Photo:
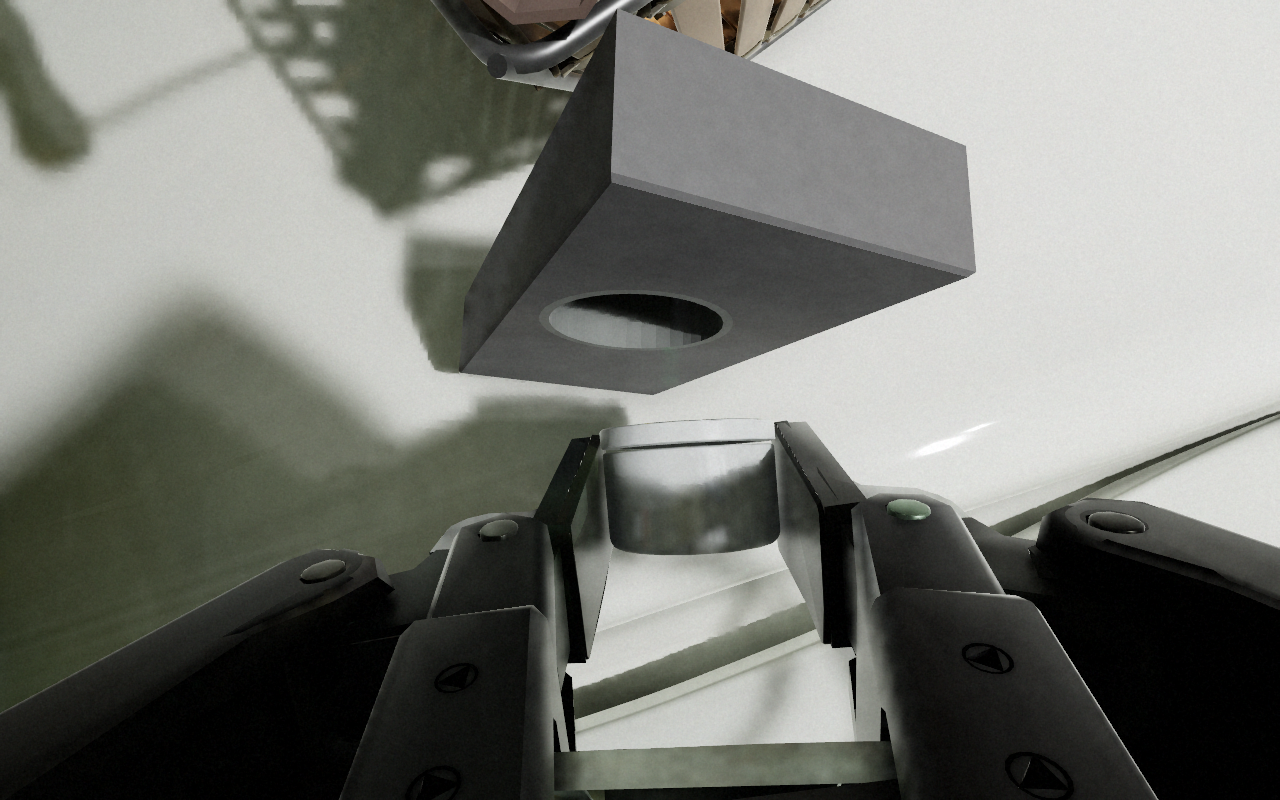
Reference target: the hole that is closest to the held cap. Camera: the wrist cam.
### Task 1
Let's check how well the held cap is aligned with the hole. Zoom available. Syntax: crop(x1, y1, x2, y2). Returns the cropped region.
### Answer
crop(470, 190, 930, 650)
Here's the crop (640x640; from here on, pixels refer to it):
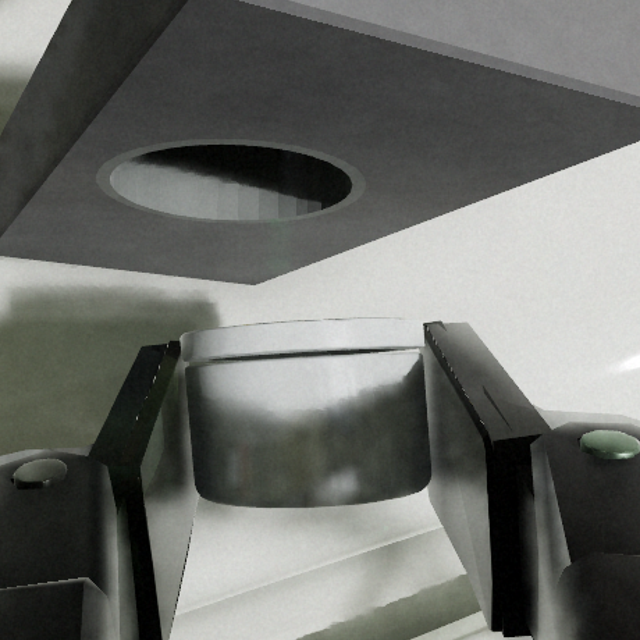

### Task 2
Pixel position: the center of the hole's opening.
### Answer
[230, 187]

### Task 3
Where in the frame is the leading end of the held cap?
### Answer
[300, 328]

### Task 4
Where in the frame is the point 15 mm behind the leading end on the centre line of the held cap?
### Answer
[307, 447]

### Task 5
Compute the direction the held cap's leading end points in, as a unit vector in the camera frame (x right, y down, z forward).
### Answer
[-0.06, -0.99, 0.11]

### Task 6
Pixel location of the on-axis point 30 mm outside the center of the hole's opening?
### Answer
[224, 415]

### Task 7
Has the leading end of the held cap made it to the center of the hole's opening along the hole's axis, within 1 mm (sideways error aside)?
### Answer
No

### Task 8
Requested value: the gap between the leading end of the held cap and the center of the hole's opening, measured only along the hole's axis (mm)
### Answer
18.8 mm

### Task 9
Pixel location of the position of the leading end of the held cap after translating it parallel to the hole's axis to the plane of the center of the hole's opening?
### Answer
[301, 187]

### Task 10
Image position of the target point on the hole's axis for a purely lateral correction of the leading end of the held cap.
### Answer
[227, 327]

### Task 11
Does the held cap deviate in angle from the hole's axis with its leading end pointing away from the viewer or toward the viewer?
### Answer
Toward

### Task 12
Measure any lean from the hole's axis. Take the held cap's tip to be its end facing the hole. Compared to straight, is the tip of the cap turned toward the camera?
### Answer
Yes

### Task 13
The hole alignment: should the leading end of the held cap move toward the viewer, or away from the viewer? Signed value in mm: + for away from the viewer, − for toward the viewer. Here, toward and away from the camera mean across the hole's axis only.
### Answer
+0.6

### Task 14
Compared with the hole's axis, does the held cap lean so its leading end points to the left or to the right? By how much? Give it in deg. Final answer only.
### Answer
Left, 4°

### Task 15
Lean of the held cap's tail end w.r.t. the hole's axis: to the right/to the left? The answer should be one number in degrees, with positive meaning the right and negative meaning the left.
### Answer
+4

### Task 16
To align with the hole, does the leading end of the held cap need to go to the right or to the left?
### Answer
Left
